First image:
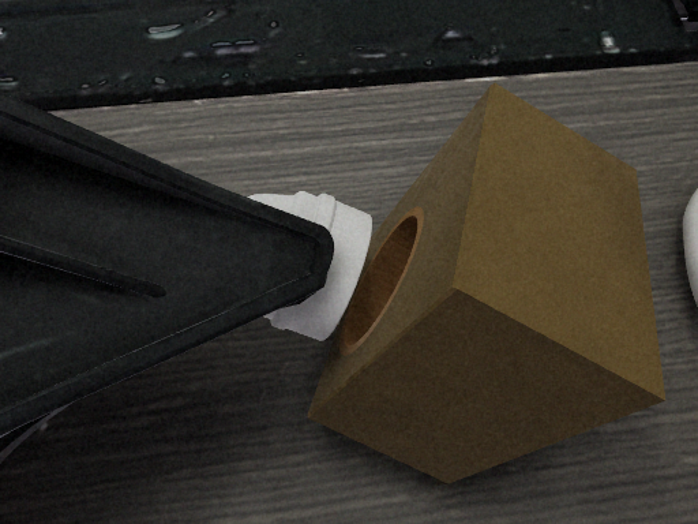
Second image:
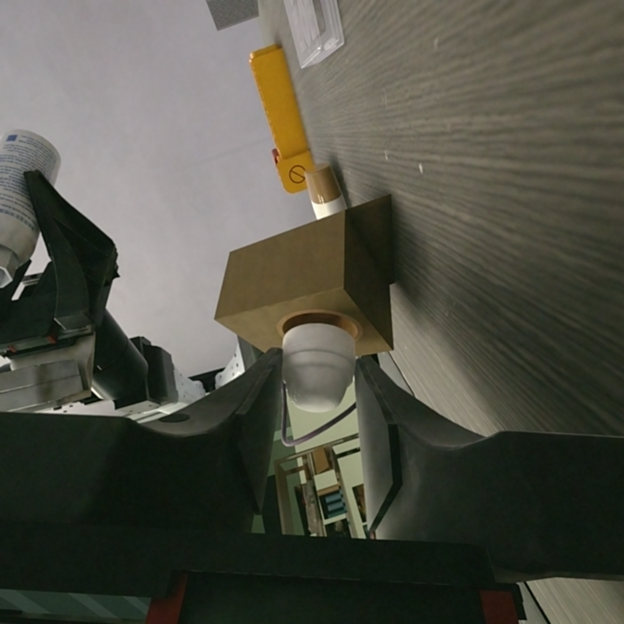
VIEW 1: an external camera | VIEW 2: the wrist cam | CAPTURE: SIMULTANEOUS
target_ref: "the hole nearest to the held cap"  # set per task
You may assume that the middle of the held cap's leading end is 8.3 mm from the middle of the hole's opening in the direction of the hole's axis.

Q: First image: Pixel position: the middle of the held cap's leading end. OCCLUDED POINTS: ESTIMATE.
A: [344, 277]

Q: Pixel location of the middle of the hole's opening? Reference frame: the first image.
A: [378, 279]

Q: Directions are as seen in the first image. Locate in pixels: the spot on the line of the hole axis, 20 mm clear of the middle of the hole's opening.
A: [309, 243]

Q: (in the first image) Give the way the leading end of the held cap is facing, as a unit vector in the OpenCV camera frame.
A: [0.92, 0.36, 0.18]

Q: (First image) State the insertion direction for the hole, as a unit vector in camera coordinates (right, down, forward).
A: [0.87, 0.46, 0.15]

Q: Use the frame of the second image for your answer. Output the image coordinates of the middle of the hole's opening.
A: [319, 331]

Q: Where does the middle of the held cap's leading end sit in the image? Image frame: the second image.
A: [319, 343]

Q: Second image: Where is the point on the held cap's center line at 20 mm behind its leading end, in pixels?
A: [316, 382]

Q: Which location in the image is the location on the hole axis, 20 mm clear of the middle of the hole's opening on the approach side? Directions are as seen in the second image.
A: [317, 370]

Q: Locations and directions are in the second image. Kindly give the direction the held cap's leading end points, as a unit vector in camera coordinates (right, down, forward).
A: [0.07, -0.79, 0.60]

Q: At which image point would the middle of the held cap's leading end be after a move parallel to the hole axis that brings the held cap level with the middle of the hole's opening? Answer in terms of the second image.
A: [319, 328]

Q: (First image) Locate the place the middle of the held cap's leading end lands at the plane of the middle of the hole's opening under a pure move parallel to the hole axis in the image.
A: [373, 292]

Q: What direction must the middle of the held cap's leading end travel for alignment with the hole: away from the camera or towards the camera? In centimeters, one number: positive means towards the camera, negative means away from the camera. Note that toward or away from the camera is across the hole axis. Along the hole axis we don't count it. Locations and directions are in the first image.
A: -0.1

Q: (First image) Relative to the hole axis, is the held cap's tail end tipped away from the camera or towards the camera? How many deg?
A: 2° towards

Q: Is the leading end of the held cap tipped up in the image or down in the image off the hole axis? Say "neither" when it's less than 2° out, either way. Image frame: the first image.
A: up

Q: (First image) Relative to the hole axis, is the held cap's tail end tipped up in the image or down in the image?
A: down

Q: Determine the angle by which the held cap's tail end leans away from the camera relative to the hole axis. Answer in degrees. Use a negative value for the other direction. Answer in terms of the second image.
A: -7

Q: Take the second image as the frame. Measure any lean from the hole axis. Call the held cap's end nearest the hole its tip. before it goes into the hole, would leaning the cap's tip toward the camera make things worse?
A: no
